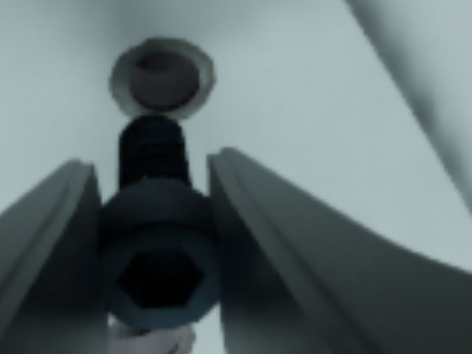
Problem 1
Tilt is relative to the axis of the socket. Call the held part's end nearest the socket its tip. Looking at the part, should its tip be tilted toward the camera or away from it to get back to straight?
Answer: toward
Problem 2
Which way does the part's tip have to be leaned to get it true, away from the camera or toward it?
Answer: Toward
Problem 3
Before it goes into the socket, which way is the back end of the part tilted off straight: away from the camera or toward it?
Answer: The back end is tilted 9° toward the camera.
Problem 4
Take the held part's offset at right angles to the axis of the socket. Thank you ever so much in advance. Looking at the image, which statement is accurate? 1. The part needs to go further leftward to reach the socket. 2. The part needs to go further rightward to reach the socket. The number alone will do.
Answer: 2
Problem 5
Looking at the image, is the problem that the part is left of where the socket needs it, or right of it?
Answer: It's left of it.
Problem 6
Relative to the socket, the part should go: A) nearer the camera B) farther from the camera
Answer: A
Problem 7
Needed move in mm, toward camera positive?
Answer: 5 mm
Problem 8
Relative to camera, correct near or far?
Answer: Near
